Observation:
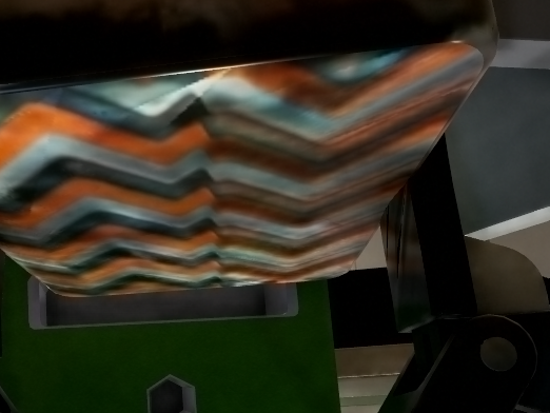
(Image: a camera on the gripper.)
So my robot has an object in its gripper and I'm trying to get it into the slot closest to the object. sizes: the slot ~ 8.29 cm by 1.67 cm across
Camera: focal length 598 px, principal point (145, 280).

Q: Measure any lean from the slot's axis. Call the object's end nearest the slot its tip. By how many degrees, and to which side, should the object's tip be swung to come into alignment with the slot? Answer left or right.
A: 13 degrees, left
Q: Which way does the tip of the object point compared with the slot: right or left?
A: Right
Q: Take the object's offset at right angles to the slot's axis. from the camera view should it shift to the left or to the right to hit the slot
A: to the left
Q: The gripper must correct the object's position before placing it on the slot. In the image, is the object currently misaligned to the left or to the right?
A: To the right
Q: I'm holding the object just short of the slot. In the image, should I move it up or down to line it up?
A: down
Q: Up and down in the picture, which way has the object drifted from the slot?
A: Up
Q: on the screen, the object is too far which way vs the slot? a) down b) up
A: b
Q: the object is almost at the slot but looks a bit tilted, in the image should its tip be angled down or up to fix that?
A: its tip should be angled up.
